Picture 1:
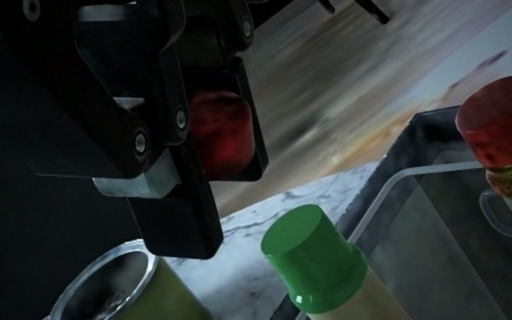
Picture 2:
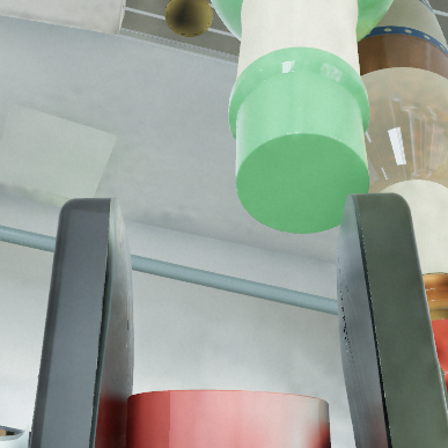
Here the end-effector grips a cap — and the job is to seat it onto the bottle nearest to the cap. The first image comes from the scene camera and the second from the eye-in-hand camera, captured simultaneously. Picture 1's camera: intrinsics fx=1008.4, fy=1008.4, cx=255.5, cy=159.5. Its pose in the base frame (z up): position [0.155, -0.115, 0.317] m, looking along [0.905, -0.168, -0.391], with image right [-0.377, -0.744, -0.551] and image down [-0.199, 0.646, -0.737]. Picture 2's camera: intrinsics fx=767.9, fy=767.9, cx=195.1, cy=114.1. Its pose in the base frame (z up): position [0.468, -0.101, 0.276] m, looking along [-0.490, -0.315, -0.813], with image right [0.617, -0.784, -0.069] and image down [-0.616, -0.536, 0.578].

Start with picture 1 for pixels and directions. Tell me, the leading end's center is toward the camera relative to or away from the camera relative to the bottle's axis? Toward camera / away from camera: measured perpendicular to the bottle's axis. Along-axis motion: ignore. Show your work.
Picture 1: leading end at (209, 153), bottle at (290, 229)
Picture 2: leading end at (227, 400), bottle at (302, 186)
Let g be the gap along the axis, d the offset away from picture 1's camera, and s the offset to the right in picture 1
s ≈ -5.1 mm
In picture 1 it looks 29.1 mm out along the axis: 0.89 g + 0.46 d = 29.1
In picture 2 it looks -10.8 mm across the axis (right is positive): 0.82 d + 0.58 s = -10.8
Solving: g = 37.6 mm, d = -9.6 mm
So: toward

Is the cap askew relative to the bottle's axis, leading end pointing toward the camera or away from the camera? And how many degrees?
away, 19°

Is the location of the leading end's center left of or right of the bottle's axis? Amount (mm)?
left, 5.1 mm

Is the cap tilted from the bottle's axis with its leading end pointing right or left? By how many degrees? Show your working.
Leading end at (209, 153)
10 mm back along its center line: (204, 123)
If it were straight, that would be at (187, 125)
The difference has a component of 14.4 px right
At about 3.82 px/mm, that's 14.4 / 3.82 = 3.8 mm
Its back end leans asin(3.8 / 10) = 22° that way, so its leading end points left
So: left, 22°
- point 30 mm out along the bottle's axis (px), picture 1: (232, 152)
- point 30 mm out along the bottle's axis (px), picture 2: (312, 339)
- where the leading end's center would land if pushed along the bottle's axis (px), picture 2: (235, 195)
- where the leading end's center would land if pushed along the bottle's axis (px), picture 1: (285, 252)
